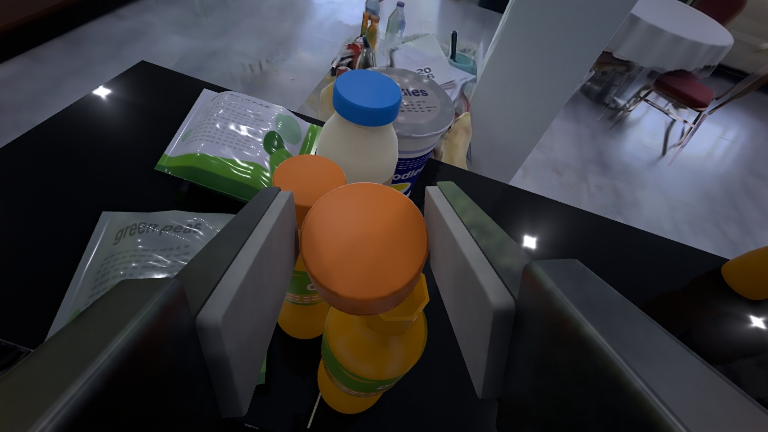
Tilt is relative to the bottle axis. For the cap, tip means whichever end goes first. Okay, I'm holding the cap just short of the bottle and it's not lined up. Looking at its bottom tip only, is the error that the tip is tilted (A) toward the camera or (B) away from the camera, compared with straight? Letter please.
B
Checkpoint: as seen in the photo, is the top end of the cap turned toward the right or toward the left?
left
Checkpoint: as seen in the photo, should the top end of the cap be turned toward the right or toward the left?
right
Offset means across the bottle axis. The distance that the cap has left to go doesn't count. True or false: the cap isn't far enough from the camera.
True
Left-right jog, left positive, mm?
-12.6 mm
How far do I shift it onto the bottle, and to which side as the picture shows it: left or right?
12.6 mm to the right
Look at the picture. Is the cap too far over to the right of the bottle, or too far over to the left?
left
